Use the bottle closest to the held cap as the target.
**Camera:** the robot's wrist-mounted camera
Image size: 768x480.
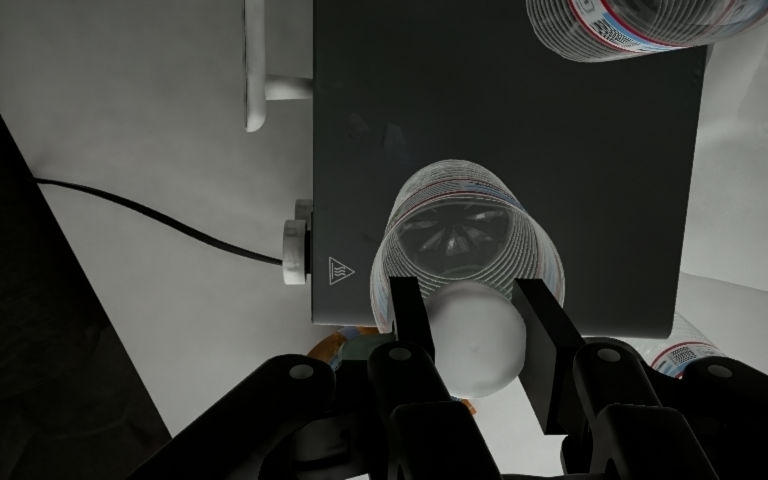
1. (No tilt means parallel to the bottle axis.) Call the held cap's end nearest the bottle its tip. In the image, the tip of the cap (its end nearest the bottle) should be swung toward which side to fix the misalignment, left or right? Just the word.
right

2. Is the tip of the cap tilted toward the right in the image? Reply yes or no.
no

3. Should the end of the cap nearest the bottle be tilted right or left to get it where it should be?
right

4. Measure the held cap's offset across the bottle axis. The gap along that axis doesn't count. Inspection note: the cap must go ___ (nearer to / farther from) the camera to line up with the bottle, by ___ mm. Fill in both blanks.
Farther from, 4 mm

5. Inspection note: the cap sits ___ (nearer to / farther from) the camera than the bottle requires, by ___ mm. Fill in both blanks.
Nearer to, 4 mm

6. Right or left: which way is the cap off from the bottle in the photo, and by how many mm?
Left, 2 mm
